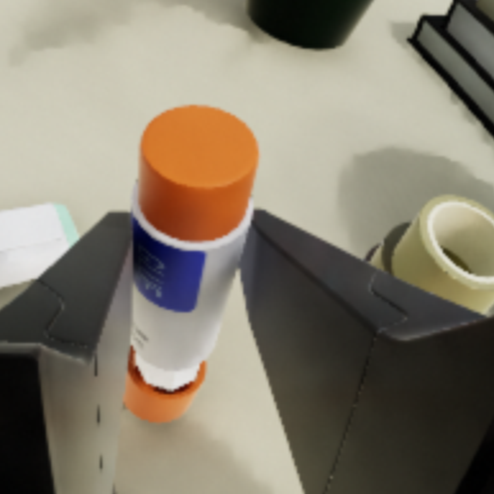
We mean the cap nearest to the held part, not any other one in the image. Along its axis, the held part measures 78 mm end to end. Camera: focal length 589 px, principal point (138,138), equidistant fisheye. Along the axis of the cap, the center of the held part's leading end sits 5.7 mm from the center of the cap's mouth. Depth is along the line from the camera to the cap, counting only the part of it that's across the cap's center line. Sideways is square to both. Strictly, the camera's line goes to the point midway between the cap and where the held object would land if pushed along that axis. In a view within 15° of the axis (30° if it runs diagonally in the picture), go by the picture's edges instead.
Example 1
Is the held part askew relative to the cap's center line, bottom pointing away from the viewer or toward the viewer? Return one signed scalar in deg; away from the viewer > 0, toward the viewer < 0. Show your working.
Bottom at (168,360)
50 mm back along its center line: (185,249)
If it were straight, that would be at (213,242)
The difference has a component of 14.8 px toward the viewer
At about 4.13 px/mm, that's 14.8 / 4.13 = 3.6 mm
Its top leans asin(3.6 / 50) = 4° that way, so its bottom points away from the viewer
So: 4

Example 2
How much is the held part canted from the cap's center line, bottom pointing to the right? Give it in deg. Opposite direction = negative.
5

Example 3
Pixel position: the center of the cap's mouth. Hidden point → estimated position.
(167,363)

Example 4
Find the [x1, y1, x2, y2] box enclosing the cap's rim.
[132, 333, 200, 394]

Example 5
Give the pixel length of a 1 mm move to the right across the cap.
3.8

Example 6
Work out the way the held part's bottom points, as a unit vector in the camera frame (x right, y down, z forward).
[-0.02, 0.71, 0.70]

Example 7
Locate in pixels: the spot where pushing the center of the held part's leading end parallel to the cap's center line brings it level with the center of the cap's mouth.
(164,369)

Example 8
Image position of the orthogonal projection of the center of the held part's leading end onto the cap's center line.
(170,353)
